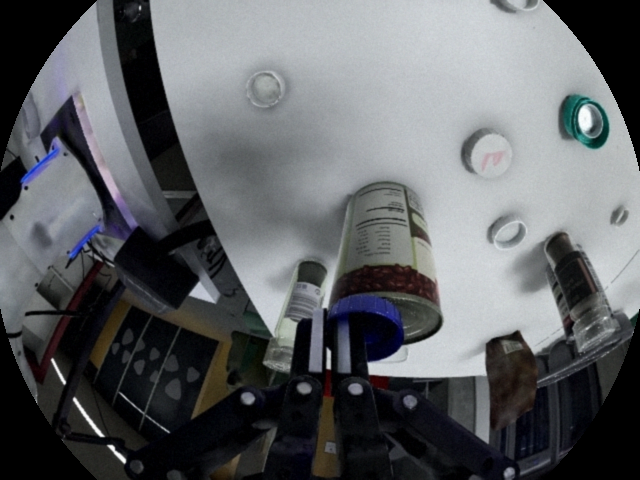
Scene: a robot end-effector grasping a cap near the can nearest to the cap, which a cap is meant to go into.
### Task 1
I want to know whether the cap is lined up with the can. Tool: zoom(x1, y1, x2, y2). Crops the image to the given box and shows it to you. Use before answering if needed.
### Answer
zoom(200, 110, 510, 420)
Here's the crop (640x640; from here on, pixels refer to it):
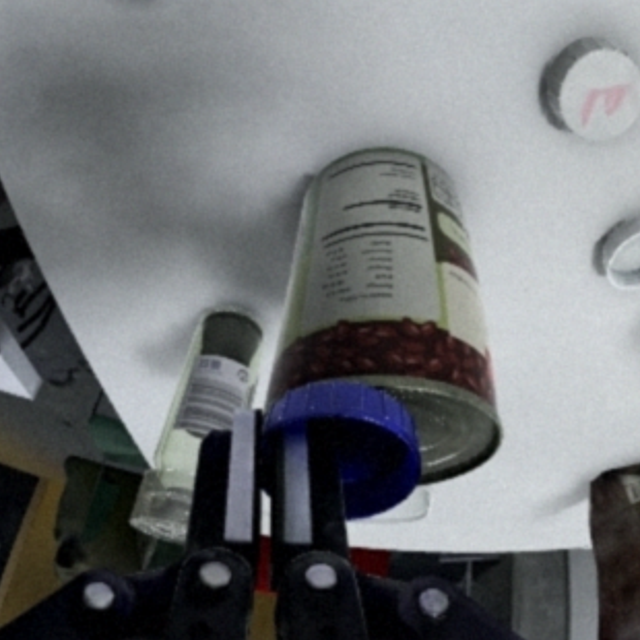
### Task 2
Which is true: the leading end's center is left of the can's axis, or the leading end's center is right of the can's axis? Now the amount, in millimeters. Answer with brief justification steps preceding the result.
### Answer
Leading end at (338, 438), can at (378, 449)
Gap along the axis ≈ 8.3 mm
Pushed straight in, it lands at (341, 409)
Its miss has a component of 39.6 px left
Scale that way ≈ 3.56 px/mm
Offset = 39.6 / 3.56 = 11.1 mm
Answer: Left, 11.1 mm
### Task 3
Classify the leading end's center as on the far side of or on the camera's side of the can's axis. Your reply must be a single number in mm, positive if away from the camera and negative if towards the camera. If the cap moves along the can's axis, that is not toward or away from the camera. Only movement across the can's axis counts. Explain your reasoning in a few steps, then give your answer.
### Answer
Leading end at (338, 438), can at (378, 449)
Gap along the axis ≈ 8.3 mm
Pushed straight in, it lands at (341, 409)
Its miss has a component of 37.9 px towards the camera
Scale that way ≈ 1.52 px/mm
Offset = 37.9 / 1.52 = 24.9 mm
Answer: -24.9
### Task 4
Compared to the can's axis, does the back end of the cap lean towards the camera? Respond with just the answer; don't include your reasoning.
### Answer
Yes
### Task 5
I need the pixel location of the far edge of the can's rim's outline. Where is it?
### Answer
(371, 487)
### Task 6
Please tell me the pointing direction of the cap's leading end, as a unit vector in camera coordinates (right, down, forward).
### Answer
[0.22, -0.43, 0.87]
